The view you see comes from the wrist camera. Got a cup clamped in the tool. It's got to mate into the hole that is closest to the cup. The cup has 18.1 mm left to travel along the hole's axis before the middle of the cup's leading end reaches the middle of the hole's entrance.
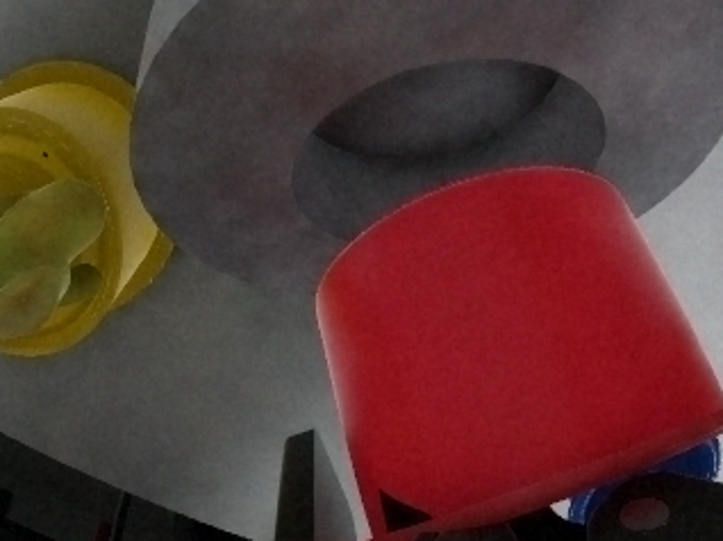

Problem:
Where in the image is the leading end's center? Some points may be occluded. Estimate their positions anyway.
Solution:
x=471, y=258
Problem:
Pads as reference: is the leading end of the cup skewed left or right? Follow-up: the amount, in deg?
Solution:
Right, 1 degree
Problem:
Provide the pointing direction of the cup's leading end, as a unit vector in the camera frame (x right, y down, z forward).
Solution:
[-0.31, -0.89, 0.32]
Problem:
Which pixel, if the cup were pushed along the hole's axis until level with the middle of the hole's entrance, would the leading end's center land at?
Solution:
x=451, y=175
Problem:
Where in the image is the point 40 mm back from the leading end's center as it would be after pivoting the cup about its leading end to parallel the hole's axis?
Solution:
x=522, y=485
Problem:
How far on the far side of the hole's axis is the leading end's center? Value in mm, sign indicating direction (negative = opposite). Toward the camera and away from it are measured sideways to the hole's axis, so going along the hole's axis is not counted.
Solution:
0.5
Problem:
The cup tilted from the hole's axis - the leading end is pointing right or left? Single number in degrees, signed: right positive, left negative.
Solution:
-7
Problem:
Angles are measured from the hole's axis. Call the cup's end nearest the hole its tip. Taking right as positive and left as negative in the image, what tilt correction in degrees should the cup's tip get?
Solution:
7°
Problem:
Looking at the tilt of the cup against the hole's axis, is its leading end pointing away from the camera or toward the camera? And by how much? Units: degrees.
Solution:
0 degrees
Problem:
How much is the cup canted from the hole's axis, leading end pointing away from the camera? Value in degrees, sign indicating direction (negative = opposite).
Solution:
0
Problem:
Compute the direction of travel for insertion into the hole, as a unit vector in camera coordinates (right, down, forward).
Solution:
[-0.20, -0.93, 0.32]
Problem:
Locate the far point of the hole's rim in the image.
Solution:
x=468, y=241
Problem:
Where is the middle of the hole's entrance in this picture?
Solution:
x=452, y=173
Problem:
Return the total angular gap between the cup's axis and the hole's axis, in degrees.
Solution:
7 degrees
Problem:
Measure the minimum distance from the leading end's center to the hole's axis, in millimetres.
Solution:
0.6 mm
